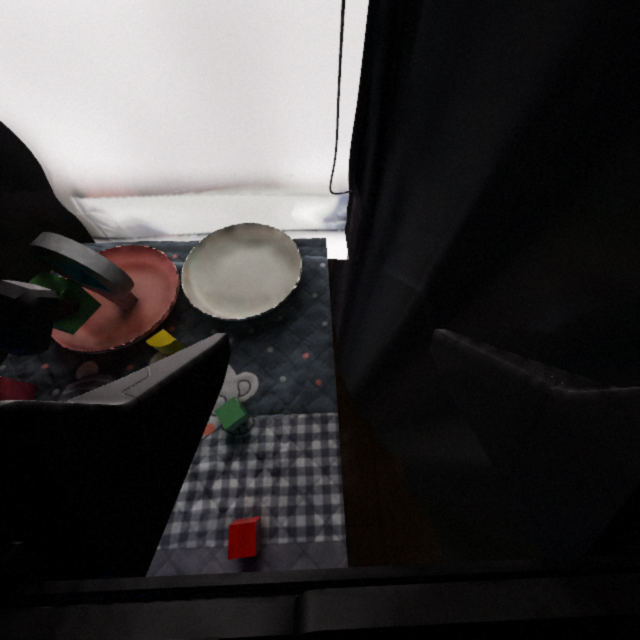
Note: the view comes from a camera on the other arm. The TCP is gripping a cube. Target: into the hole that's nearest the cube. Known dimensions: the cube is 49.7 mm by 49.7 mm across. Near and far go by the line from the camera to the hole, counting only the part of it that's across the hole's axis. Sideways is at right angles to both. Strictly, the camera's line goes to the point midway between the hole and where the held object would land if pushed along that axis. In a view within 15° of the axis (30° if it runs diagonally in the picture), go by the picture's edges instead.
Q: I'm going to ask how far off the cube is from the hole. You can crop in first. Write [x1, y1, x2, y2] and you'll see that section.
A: [20, 220, 140, 340]
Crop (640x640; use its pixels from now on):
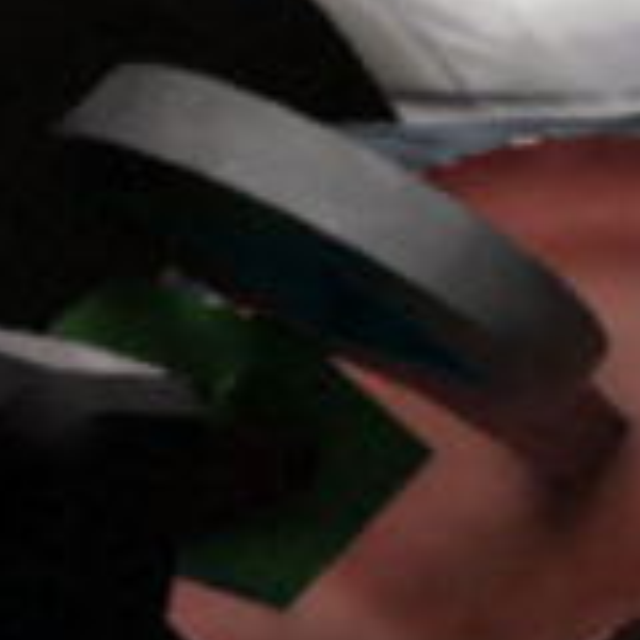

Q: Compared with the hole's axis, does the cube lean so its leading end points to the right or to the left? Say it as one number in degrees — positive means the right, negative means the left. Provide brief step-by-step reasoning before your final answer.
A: Leading end at (285, 366)
10 mm back along its center line: (252, 397)
If it were straight, that would be at (256, 400)
The difference has a component of 5.0 px to the left
At about 5.48 px/mm, that's 5.0 / 5.48 = 0.9 mm
Its rear end leans asin(0.9 / 10) = 5° that way, so its leading end points to the right
=> 5

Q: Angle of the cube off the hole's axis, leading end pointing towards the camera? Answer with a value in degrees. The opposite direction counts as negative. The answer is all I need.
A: -3

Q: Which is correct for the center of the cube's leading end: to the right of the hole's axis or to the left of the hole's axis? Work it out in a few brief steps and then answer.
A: Leading end at (285, 366), hole at (321, 298)
Gap along the axis ≈ 17.9 mm
Pushed straight in, it lands at (335, 309)
Its miss has a component of 17.4 px to the right
Scale that way ≈ 5.28 px/mm
Offset = 17.4 / 5.28 = 3.3 mm
=> Right

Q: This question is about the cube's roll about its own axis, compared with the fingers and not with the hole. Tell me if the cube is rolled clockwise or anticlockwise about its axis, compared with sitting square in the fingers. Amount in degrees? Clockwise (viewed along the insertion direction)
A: Clockwise, 1°

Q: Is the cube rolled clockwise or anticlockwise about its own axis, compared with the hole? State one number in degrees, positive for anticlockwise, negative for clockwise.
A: 0

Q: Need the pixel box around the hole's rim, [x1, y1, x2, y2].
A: [141, 207, 482, 380]

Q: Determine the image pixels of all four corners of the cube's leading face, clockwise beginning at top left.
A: (115, 270), (293, 325), (438, 453), (278, 403)

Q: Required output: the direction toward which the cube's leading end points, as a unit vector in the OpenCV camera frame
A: [0.30, -0.80, 0.52]

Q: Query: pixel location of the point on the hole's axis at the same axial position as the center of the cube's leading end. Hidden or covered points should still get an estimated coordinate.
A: (271, 357)
